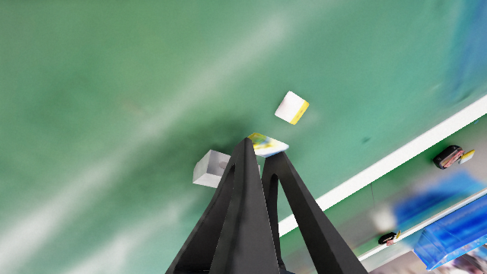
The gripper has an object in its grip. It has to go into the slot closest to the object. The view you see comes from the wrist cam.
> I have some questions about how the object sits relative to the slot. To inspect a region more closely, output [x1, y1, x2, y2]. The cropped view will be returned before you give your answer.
[180, 120, 280, 220]
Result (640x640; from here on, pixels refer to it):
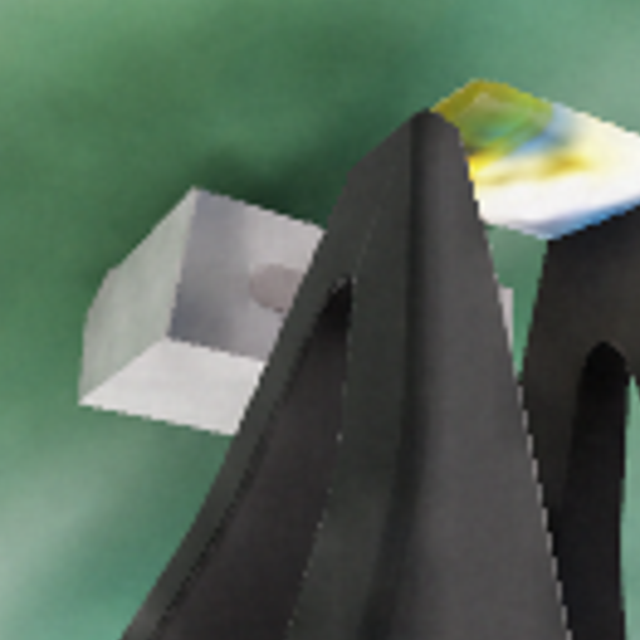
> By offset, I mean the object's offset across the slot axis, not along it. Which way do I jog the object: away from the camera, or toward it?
toward
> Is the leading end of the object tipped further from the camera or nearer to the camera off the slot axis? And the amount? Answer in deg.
further, 5.4°
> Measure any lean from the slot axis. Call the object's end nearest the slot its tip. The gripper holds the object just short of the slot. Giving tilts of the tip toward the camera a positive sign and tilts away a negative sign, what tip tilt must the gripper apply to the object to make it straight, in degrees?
+5.4°
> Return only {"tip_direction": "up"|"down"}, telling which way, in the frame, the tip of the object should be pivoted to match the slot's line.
{"tip_direction": "down"}
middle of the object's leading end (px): [459, 201]
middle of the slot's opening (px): [351, 308]
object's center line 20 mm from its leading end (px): [583, 135]
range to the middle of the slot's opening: 10.8 cm
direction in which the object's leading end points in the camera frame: [-0.49, 0.37, 0.79]
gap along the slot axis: 20.5 mm
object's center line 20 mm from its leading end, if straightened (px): [589, 119]
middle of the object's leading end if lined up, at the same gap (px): [450, 251]
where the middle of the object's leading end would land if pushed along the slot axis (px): [362, 263]
